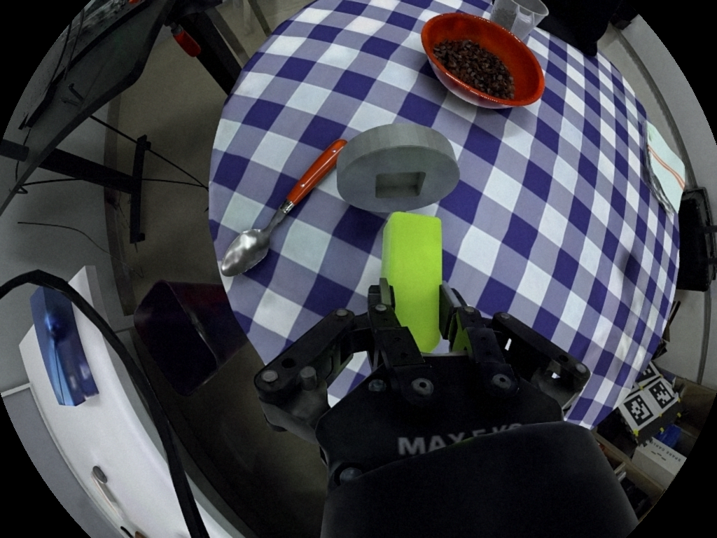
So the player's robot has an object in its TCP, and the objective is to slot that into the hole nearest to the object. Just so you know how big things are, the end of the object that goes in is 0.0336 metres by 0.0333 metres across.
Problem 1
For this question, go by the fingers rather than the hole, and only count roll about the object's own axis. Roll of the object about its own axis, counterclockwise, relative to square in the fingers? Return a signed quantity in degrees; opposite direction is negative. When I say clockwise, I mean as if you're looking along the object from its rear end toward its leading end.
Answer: -7
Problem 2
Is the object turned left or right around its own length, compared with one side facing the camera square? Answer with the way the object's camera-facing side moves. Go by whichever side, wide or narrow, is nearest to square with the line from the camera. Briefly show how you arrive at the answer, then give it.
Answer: Across its leading end, its midline runs from [388, 219] to [432, 225]
Square to the camera, that would run from [387, 221] to [434, 222]
So it's rolled about 17° right
=> Right
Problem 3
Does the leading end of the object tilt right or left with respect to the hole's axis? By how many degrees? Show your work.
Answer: Leading end at [411, 222]
50 mm back along its center line: [409, 294]
If it were straight, that would be at [419, 294]
The difference has a component of 10.6 px left
At about 1.55 px/mm, that's 10.6 / 1.55 = 6.8 mm
Its rear end leans asin(6.8 / 50) = 8° that way, so its leading end points right
=> Right, 8 degrees
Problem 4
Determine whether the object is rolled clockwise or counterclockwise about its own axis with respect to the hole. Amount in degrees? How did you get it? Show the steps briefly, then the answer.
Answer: Across its leading end, its midline runs from [388, 219] to [432, 225]
Matched to the hole, that would run from [387, 220] to [433, 223]
So it's rolled about 9° clockwise
=> Clockwise, 9 degrees
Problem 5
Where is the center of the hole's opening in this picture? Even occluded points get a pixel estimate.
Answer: [399, 185]
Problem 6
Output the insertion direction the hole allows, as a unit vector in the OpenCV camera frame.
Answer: [-0.06, -0.97, 0.24]
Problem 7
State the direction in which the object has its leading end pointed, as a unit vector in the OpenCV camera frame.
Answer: [0.07, -0.98, 0.21]
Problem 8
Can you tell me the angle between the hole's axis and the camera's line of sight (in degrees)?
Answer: 59 degrees
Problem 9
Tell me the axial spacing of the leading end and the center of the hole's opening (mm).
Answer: 29.8 mm
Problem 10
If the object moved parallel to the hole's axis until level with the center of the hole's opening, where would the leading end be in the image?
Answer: [405, 185]
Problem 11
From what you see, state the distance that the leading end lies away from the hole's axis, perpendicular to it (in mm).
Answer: 4.5 mm
